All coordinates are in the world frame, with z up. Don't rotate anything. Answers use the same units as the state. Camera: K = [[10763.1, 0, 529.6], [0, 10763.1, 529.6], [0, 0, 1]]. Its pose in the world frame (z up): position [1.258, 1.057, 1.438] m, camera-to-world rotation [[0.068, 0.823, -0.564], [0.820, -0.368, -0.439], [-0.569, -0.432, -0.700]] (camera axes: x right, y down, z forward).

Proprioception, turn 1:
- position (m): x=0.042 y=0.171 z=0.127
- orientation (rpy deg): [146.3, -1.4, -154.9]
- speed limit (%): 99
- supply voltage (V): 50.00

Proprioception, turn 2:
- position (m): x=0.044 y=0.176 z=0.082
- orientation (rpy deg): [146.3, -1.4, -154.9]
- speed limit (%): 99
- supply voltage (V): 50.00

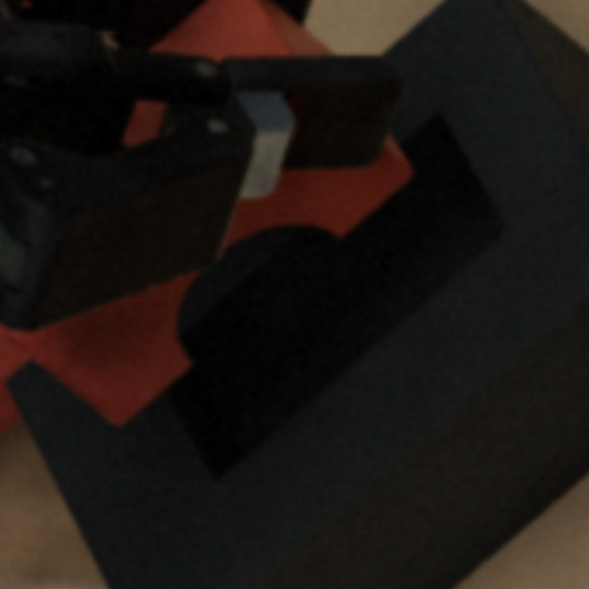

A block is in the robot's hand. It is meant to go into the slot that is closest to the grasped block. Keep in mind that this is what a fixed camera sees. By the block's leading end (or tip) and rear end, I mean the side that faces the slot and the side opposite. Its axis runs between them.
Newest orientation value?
[146.3, -1.4, -154.9]
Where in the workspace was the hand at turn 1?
x=0.042 y=0.171 z=0.127
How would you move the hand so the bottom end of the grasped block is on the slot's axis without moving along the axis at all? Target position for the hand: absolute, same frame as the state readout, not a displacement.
x=0.042 y=0.179 z=0.082
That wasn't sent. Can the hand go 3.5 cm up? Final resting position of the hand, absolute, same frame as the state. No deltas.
x=0.044 y=0.176 z=0.117
